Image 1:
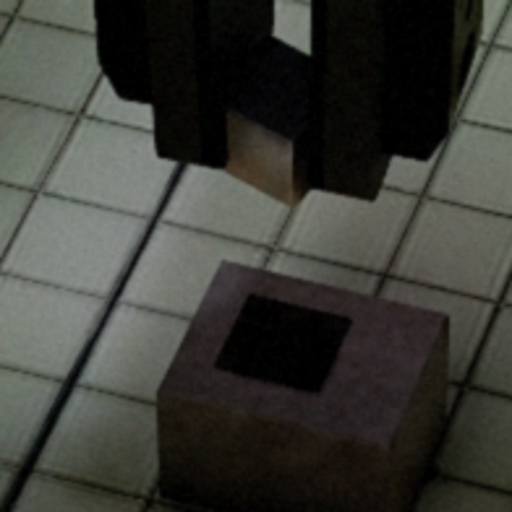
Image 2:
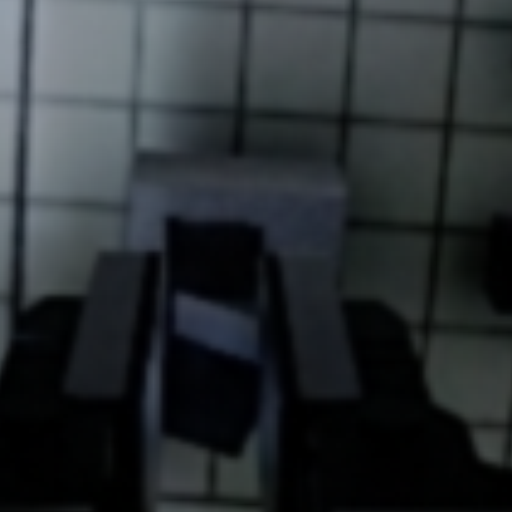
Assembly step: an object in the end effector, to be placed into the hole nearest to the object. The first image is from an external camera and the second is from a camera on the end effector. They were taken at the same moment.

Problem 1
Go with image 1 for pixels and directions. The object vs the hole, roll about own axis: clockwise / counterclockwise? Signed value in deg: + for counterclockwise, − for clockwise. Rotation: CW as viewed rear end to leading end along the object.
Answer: -17
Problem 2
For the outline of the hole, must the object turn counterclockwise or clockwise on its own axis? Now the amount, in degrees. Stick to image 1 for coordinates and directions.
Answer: 17 degrees counterclockwise
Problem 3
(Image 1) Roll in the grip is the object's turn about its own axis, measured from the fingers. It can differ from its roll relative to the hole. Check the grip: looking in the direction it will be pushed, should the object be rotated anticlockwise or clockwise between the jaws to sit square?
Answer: It should be rotated anticlockwise between the jaws.
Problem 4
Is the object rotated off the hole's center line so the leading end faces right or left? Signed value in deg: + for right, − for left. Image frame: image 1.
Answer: 0
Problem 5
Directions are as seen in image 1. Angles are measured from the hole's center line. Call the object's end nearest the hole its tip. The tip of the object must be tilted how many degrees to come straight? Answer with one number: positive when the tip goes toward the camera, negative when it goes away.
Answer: +5°
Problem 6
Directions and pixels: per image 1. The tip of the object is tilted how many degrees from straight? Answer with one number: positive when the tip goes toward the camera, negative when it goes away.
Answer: -5°
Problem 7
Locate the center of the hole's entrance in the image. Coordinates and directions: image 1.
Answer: (283, 343)
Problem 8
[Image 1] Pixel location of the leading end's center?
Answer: (280, 154)
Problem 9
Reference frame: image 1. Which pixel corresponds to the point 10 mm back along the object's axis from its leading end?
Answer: (279, 91)
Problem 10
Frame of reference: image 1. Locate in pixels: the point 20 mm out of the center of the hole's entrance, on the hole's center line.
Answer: (282, 214)
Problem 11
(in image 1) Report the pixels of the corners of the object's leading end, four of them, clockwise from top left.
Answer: (268, 99), (354, 145), (293, 209), (207, 163)
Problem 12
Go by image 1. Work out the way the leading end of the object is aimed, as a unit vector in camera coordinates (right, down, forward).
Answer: [-0.01, 0.62, 0.79]
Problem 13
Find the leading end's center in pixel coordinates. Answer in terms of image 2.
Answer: (207, 352)
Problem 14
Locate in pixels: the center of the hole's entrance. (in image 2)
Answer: (212, 268)
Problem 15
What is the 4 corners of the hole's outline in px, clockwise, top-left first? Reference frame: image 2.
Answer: (166, 217), (265, 225), (258, 318), (160, 311)
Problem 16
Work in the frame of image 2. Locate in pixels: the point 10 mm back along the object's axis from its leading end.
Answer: (207, 395)
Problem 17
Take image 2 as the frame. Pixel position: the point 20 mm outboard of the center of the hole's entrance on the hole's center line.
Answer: (209, 322)
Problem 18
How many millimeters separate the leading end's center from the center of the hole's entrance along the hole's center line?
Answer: 29.1 mm
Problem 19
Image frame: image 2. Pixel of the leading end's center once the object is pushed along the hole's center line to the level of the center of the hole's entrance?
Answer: (211, 270)
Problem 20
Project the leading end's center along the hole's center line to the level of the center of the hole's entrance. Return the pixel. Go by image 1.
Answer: (281, 344)
